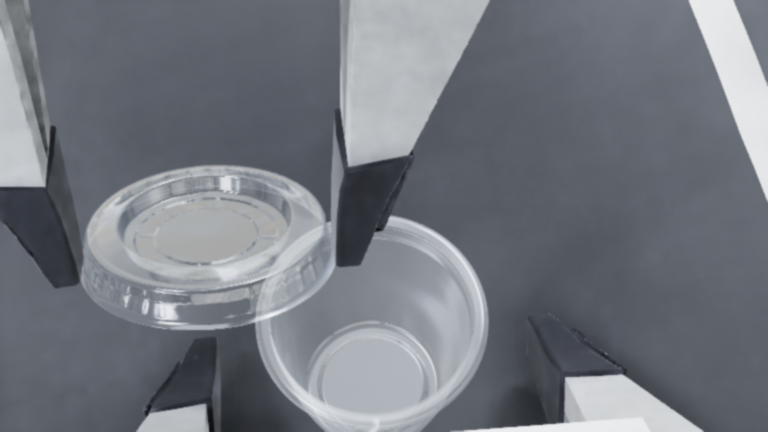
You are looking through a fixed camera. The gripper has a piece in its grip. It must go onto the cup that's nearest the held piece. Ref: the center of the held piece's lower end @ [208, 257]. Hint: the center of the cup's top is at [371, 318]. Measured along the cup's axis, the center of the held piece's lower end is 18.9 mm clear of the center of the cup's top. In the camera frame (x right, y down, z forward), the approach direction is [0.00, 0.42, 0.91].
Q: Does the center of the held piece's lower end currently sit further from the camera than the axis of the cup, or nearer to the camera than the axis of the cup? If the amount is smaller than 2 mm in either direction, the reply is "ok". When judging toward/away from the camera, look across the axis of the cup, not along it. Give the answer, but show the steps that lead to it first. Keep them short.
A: Leading end at [208, 257], cup at [371, 318]
Gap along the axis ≈ 18.9 mm
Pushed straight on, it lands at [214, 297]
Its miss has a component of 33.1 px further from the camera
Scale that way ≈ 4.89 px/mm
Offset = 33.1 / 4.89 = 6.8 mm
=> further
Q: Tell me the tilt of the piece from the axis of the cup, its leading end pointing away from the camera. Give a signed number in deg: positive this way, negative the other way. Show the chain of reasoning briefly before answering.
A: If it were straight, the piece would be seen about 24° from end-on
It's seen about 57° from end-on
Its rear end leans 57 - 24 = 33° further from the camera, so its leading end points nearer to the camera
=> -33
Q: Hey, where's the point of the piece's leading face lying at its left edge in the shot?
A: [76, 267]
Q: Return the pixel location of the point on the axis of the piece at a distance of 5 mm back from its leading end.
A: [206, 234]
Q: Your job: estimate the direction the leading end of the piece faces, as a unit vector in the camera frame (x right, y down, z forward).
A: [0.04, 0.85, 0.53]
